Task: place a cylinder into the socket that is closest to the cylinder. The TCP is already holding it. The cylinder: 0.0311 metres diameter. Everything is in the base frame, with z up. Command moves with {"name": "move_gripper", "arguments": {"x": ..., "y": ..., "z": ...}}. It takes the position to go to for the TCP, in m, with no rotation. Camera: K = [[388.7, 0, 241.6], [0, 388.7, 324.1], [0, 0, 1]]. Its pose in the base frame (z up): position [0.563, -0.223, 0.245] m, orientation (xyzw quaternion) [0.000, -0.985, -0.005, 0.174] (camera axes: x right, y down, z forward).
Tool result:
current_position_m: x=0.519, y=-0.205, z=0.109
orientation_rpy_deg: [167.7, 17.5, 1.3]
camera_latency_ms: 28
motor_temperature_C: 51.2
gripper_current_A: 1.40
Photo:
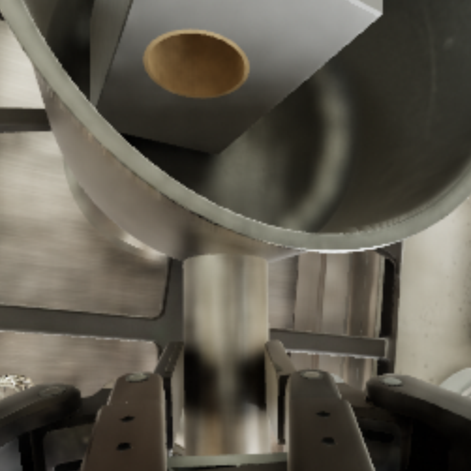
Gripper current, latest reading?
1.40 A

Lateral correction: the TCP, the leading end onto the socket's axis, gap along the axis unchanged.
{"name": "move_gripper", "arguments": {"x": 0.531, "y": -0.205, "z": 0.115}}
